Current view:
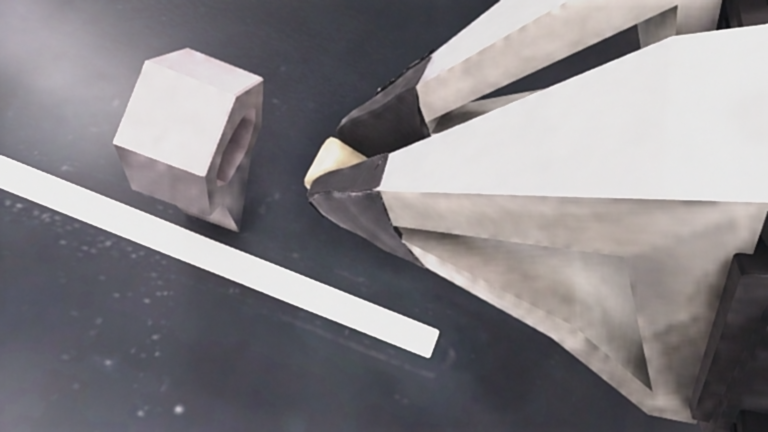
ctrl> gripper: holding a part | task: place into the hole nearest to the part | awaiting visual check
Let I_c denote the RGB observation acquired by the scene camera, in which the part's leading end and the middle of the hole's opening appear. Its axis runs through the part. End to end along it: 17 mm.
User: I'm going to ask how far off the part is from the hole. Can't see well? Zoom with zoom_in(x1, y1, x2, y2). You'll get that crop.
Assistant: zoom_in(190, 50, 380, 240)
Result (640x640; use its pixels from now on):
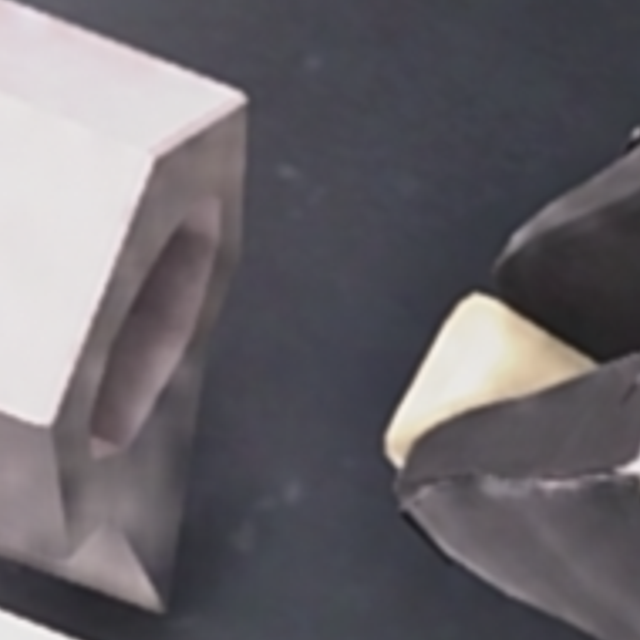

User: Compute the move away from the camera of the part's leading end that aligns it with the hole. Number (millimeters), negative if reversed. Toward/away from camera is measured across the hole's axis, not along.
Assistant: -11.4

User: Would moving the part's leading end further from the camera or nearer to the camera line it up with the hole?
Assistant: nearer

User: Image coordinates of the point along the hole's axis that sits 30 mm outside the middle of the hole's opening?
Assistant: (583, 490)

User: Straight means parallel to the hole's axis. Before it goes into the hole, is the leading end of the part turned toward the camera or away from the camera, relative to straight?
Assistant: toward

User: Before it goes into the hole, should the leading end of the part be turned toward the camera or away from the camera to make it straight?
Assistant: away

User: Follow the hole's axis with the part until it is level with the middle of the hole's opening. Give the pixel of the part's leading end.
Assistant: (217, 289)

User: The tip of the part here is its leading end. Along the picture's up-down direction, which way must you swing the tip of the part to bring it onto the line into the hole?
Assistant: Downward

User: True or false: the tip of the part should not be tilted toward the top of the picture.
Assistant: True

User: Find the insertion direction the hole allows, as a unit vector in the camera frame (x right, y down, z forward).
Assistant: [-0.93, -0.35, -0.09]

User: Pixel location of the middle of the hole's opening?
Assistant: (159, 328)

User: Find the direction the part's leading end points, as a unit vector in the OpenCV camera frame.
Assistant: [-0.83, -0.49, -0.25]
